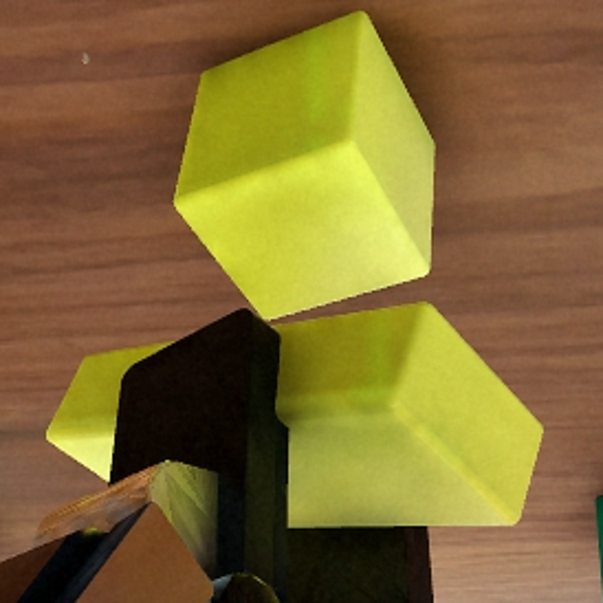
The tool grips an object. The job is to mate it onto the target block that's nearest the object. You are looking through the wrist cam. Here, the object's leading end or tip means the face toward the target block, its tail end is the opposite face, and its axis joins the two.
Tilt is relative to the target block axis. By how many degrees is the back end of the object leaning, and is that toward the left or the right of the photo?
11°, toward the left.
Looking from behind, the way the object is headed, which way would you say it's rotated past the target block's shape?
Counterclockwise.
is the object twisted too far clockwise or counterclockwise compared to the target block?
counterclockwise
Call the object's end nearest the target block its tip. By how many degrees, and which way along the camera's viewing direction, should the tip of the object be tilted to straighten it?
10° away from the camera
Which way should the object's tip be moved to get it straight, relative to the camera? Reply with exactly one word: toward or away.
away
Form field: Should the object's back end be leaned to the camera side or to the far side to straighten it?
The back end should be leaned 10° to the camera side.
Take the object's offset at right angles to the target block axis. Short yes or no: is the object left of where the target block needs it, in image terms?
No
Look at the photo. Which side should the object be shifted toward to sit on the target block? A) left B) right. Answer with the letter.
A
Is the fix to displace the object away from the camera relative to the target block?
No
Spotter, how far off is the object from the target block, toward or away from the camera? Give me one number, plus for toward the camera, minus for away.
-2.6 mm
